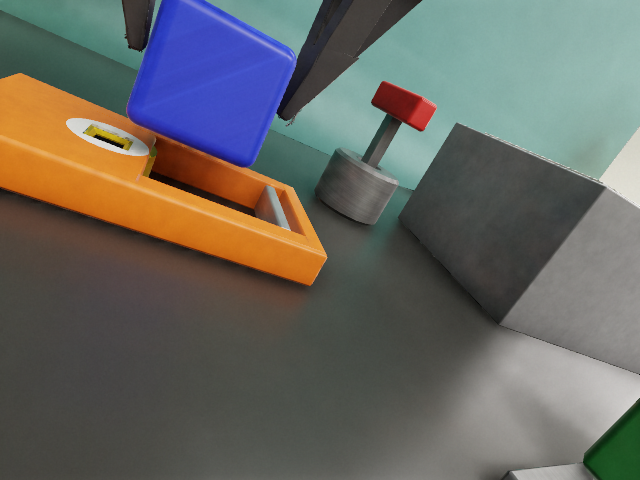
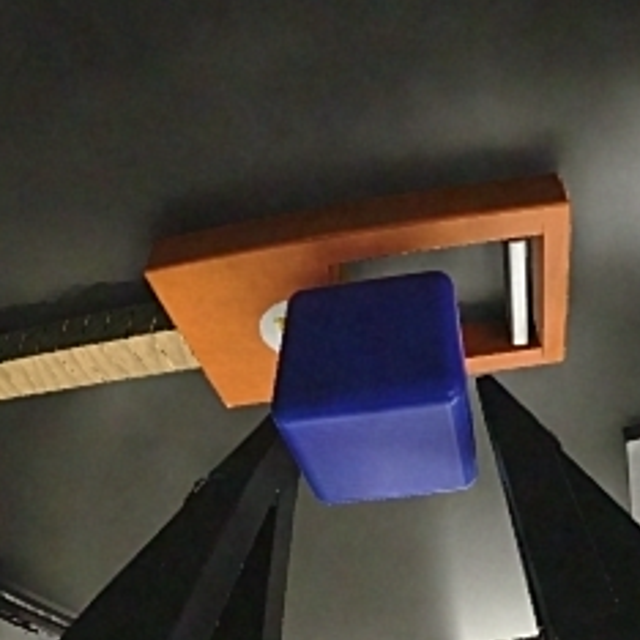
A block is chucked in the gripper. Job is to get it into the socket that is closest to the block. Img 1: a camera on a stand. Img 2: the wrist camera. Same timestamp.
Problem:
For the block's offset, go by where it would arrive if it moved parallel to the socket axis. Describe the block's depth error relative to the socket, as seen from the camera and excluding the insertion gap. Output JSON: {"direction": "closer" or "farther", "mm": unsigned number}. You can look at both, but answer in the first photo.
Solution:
{"direction": "farther", "mm": 2.9}
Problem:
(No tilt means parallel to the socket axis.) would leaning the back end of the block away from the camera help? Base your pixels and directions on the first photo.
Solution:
no
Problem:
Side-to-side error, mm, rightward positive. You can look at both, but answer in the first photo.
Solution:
-17.3 mm
